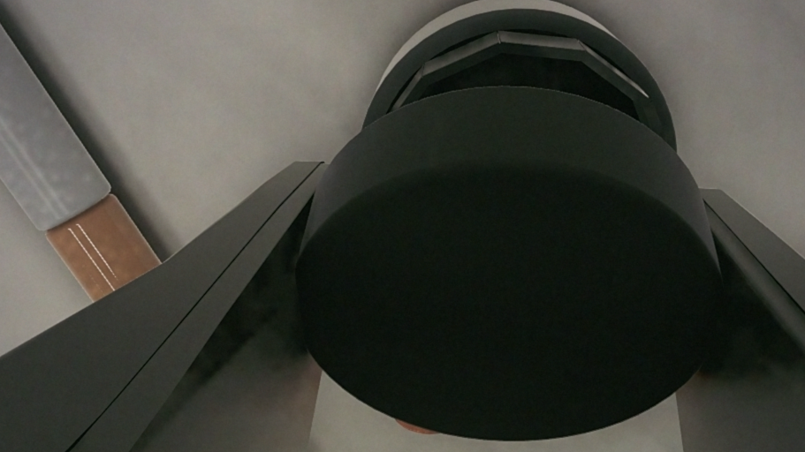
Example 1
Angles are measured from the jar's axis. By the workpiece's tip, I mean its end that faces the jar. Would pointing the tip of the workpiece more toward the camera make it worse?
Yes
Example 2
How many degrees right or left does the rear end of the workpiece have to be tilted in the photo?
6° right.
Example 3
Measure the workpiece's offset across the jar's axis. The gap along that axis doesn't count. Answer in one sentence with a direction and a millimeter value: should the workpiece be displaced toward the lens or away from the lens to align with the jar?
It should be displaced 2 mm toward the lens.
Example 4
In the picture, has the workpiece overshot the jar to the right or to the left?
It has overshot to the left.
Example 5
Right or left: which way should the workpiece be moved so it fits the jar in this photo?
right
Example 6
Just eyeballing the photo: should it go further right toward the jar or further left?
It should go further right.
